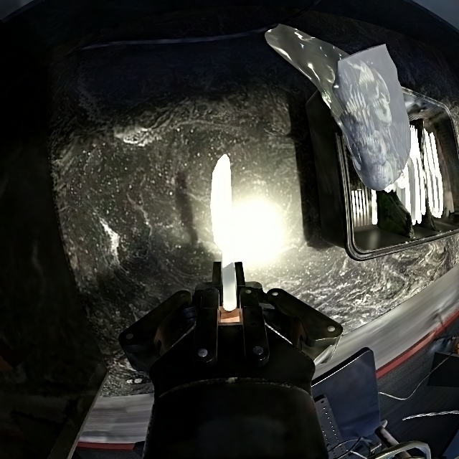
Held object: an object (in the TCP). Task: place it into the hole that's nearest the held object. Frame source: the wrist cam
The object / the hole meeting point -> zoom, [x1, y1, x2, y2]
[170, 260, 270, 360]
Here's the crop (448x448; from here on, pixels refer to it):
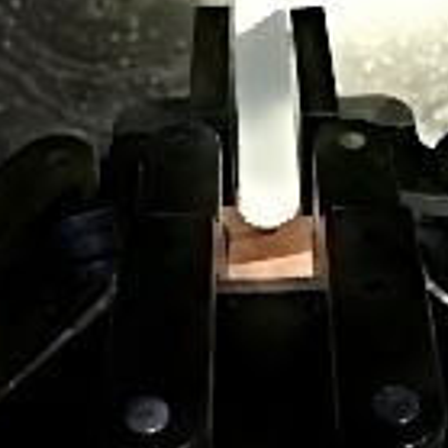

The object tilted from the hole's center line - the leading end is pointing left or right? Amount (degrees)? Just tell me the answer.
0 degrees

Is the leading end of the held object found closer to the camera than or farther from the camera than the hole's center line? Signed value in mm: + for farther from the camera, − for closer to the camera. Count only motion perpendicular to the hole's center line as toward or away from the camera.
-3

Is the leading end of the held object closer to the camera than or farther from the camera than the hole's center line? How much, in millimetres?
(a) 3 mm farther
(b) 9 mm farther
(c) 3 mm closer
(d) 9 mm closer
c

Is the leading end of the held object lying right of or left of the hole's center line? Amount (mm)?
6 mm right

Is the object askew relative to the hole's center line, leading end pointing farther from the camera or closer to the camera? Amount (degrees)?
0 degrees

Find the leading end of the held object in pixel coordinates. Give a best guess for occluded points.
[272, 223]

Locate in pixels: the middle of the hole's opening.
[247, 235]

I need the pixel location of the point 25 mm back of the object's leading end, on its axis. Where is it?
[265, 138]

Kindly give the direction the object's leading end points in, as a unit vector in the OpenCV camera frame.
[0.06, 0.90, 0.42]

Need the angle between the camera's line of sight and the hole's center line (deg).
45

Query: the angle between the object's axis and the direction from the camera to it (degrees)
45

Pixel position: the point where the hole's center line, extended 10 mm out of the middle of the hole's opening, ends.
[244, 203]

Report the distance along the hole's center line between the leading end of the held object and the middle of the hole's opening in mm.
6 mm

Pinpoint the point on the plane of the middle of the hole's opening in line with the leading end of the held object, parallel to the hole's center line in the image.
[273, 243]

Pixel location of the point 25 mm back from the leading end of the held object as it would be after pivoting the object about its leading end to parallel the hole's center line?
[264, 138]
